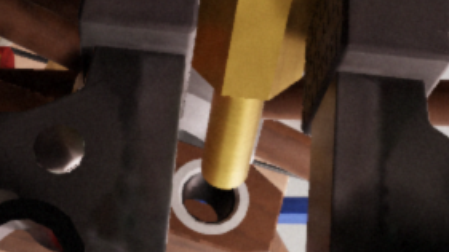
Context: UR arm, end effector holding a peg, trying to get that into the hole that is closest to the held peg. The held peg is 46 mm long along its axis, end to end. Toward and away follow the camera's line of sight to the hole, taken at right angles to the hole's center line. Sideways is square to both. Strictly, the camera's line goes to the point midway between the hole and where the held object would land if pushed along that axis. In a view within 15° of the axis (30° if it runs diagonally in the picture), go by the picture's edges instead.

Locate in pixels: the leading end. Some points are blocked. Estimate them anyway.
(223, 172)
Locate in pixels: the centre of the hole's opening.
(209, 196)
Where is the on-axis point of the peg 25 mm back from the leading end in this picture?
(253, 20)
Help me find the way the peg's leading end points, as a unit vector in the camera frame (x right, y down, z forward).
[-0.13, 0.64, 0.76]
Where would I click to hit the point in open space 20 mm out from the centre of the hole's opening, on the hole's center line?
(249, 114)
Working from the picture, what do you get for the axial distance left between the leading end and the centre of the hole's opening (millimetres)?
7.2 mm
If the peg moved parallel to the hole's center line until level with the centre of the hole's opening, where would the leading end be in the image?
(210, 199)
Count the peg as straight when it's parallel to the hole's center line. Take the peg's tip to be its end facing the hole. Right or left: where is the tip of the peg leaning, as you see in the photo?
right
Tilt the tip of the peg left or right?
Left
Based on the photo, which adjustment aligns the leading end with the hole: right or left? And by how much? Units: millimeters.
left, 0.3 mm
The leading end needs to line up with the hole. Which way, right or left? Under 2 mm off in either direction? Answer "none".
none
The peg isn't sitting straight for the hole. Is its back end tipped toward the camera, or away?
Away
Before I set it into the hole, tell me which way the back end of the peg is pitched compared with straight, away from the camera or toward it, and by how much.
Away from the camera by 5°
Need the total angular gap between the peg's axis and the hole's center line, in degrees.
9°
